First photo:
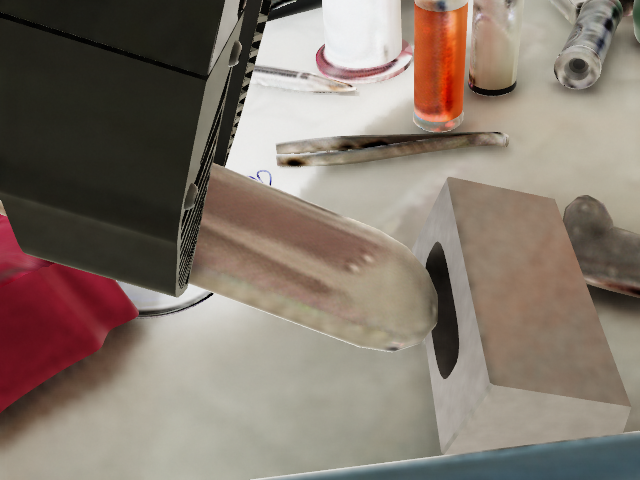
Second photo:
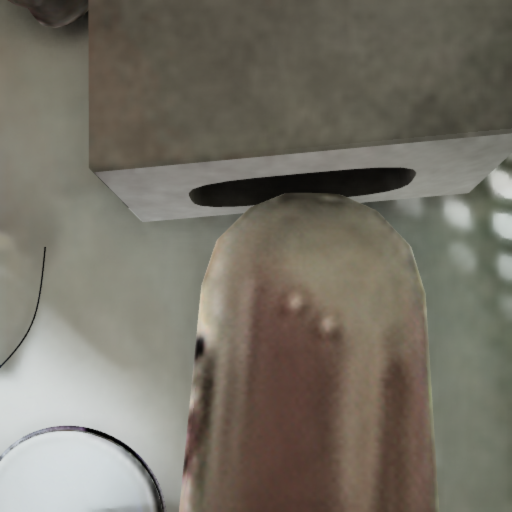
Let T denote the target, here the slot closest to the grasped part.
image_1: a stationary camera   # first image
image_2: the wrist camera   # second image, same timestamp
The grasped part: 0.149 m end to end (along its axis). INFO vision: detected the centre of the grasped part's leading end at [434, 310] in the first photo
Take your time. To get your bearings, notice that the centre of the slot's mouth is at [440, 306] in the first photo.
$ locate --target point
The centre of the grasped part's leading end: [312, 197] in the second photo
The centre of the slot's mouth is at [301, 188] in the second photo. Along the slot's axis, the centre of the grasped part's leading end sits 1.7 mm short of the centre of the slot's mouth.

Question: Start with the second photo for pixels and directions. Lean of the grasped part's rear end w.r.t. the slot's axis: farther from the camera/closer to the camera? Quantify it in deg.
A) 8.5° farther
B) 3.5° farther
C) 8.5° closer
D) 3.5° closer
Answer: C

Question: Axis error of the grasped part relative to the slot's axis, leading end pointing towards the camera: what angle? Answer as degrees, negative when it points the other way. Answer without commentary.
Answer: -8.5

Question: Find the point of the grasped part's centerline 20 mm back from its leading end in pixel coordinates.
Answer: [310, 316]

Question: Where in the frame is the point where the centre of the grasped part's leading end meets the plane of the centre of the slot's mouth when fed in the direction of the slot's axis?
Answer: [311, 187]

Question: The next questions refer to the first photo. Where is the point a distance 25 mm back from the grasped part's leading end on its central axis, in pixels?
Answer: [334, 271]

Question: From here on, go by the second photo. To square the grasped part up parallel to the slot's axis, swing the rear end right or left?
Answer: right

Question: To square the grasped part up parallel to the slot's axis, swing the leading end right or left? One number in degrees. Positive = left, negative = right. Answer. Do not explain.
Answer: 6.5

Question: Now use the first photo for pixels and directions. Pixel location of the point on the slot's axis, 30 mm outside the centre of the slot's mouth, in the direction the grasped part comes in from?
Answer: [313, 283]

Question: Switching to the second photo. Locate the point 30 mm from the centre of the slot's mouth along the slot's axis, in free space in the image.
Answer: [319, 374]

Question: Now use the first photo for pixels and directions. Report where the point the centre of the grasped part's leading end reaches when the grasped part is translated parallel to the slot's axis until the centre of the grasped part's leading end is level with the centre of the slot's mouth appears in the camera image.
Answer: [441, 311]

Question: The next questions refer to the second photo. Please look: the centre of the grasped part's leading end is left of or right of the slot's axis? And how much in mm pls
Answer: 2 mm right

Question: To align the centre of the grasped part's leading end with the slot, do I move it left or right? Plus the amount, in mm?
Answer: 2 mm left

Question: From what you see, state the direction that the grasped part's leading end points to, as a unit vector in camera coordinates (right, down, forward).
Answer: [0.06, -0.94, 0.34]

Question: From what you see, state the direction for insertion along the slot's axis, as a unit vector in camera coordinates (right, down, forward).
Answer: [-0.08, -0.97, 0.22]
